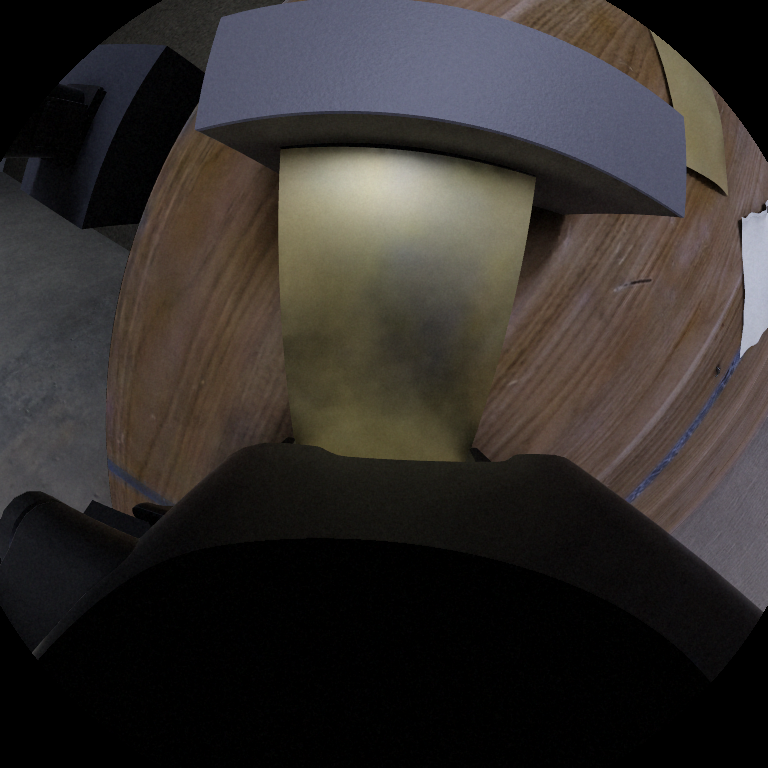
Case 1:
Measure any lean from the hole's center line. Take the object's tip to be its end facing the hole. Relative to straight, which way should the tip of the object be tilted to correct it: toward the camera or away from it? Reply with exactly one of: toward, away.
away
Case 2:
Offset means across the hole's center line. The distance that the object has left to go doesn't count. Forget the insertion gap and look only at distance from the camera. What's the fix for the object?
Move it away from the camera.
